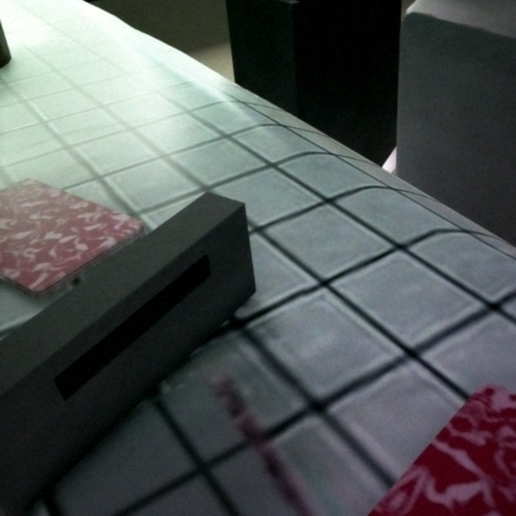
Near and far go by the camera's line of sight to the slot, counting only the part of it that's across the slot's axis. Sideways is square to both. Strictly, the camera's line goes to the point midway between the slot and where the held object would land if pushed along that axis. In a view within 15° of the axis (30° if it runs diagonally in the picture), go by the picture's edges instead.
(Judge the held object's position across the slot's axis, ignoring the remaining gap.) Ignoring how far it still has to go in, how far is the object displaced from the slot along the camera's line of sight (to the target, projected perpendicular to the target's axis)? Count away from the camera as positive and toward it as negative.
-2 mm
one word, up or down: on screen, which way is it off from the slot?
down
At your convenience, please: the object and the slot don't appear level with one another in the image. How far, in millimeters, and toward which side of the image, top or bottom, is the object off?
Toward the bottom, 3 mm
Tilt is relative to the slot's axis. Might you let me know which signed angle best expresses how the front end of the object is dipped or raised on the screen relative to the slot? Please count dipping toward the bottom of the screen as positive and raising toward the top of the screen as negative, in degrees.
-7°
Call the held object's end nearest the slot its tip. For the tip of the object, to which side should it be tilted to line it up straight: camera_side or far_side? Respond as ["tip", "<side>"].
["tip", "camera_side"]
